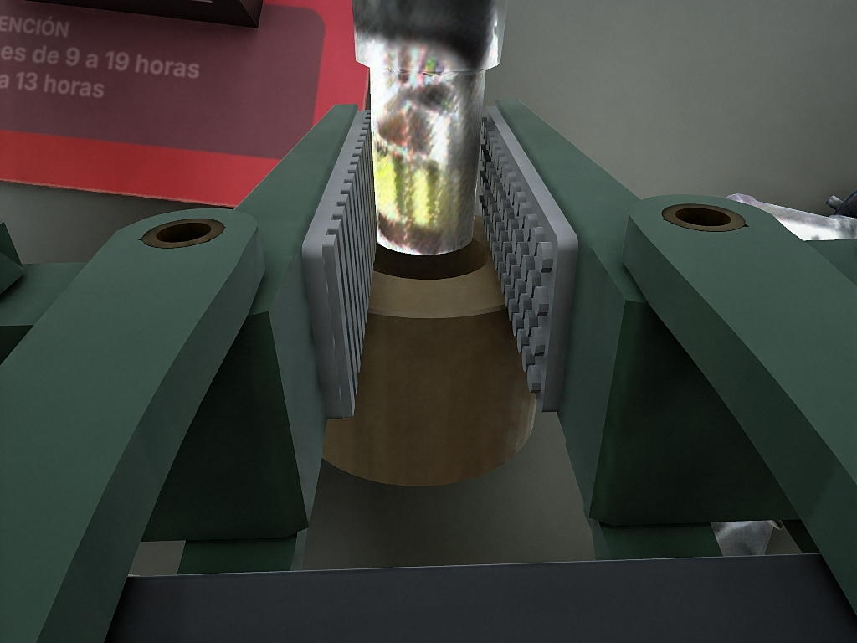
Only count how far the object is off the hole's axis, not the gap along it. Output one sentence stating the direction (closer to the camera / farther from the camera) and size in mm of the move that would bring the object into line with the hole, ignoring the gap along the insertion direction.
Move it 6.3 mm closer to the camera.
